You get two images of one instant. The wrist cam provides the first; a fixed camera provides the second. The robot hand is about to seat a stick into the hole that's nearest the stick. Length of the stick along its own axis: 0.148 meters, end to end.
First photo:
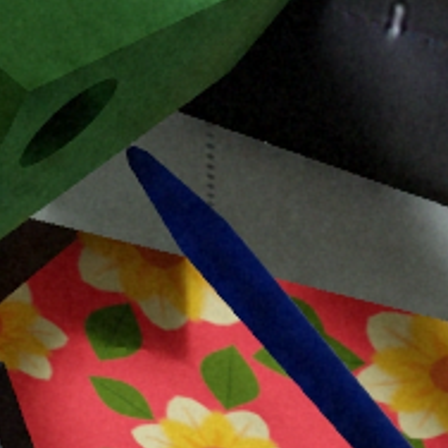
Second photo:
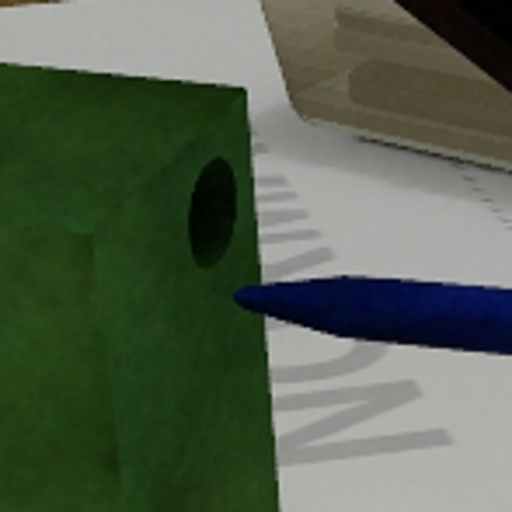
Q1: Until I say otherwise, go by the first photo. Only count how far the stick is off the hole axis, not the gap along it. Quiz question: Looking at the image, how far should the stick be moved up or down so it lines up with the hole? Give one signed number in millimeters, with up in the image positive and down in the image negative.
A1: -1.9 mm
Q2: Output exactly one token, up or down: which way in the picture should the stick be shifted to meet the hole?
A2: down
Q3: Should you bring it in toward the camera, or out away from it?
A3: In toward the camera
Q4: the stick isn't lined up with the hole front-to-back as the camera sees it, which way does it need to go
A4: forward, toward the camera
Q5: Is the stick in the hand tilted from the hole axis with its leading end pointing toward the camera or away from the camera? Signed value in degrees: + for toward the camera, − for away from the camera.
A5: 0
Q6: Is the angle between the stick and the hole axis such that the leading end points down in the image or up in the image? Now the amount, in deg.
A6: Up, 9°
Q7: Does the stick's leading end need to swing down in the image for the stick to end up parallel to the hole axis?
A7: Yes
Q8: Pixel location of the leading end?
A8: (129, 147)
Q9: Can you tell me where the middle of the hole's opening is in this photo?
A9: (71, 122)
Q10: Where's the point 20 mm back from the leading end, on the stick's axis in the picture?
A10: (244, 283)
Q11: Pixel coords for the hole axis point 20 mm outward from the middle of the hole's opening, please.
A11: (235, 262)
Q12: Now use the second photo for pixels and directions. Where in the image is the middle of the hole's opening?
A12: (213, 213)
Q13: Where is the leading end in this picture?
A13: (235, 296)
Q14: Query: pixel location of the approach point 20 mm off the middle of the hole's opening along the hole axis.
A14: (397, 236)
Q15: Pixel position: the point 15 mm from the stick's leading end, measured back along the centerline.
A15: (365, 308)
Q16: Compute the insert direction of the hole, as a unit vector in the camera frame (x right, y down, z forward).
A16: [-0.90, -0.14, 0.40]
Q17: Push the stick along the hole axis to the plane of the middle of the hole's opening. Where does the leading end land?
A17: (200, 291)
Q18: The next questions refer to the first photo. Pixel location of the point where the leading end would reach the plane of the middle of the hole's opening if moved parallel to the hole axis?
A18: (99, 121)
